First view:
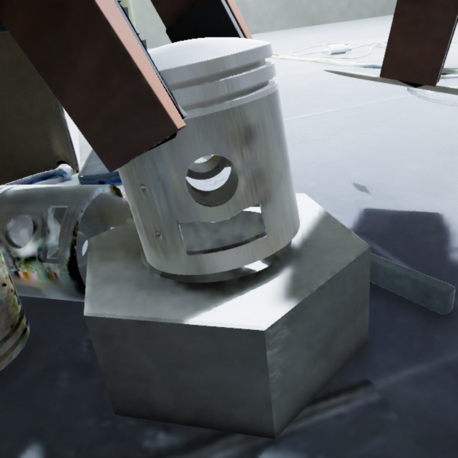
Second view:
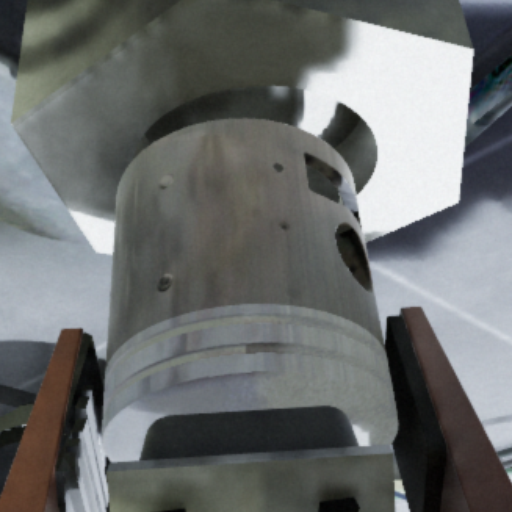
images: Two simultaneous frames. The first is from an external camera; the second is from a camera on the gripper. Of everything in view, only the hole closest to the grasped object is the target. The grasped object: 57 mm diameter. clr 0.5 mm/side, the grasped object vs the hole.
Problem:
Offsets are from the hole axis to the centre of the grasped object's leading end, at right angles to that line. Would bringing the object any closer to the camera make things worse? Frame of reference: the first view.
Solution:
Yes
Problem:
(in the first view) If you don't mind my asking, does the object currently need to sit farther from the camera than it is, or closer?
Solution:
farther
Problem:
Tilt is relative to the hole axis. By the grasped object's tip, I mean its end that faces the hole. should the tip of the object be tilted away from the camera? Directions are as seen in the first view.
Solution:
yes
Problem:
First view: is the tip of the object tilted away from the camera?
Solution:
no
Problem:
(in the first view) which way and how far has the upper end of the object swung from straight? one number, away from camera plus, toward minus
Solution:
+3°
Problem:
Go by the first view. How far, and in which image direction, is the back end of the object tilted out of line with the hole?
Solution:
5° to the left
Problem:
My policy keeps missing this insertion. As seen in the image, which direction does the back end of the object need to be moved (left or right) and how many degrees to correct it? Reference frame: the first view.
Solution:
Right, 5 degrees
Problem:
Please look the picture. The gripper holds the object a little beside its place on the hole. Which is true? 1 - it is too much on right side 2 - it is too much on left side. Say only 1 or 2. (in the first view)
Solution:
1
